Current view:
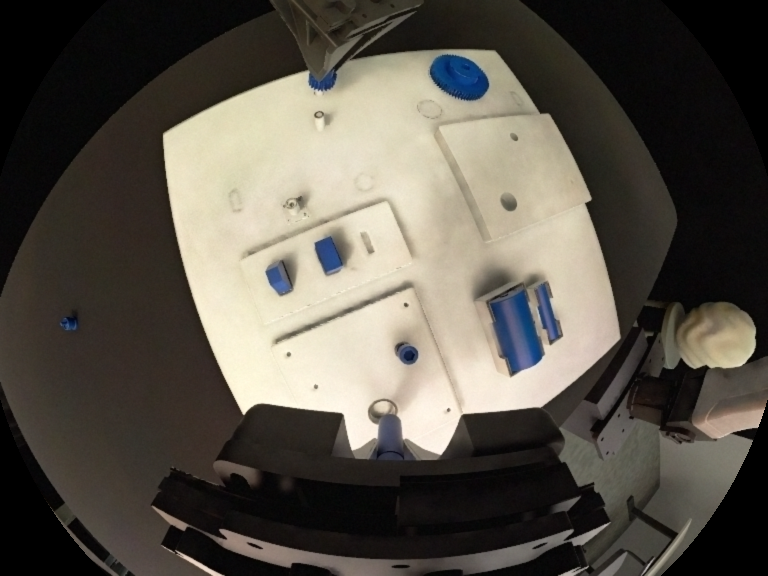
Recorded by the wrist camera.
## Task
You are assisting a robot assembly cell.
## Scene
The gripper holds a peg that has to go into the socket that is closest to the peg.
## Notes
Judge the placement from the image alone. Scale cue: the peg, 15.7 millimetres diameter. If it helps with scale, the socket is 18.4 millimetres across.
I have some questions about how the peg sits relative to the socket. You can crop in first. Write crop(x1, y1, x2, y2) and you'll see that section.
crop(360, 380, 460, 480)
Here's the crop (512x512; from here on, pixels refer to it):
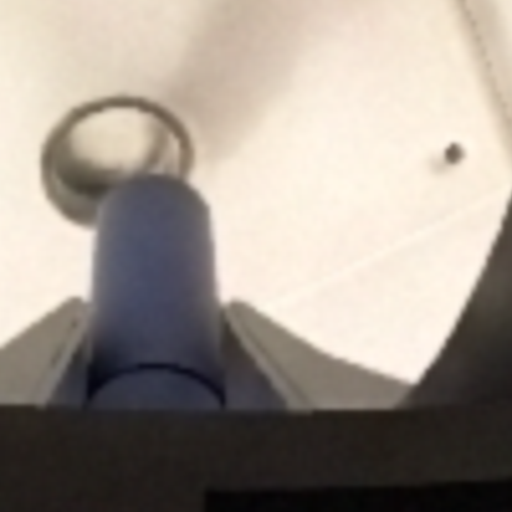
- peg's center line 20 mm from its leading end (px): (154, 294)
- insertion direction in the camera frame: [-0.16, 0.04, 0.99]
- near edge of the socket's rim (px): (96, 112)
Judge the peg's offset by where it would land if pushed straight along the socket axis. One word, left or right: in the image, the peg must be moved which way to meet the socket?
left
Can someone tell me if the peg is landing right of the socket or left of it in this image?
It's landing right of it.
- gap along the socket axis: 16 mm
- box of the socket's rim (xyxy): [54, 108, 181, 222]
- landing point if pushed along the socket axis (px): (134, 178)
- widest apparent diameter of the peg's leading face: 117 px
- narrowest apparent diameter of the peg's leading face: 100 px
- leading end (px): (153, 224)
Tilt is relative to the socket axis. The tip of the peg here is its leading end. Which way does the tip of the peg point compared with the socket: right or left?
Right
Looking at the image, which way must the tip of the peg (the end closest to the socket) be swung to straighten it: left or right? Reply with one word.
left
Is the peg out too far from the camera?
Yes
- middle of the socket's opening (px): (118, 166)
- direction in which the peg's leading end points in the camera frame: [0.02, 0.03, 1.00]
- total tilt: 10 degrees
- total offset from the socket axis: 3 mm
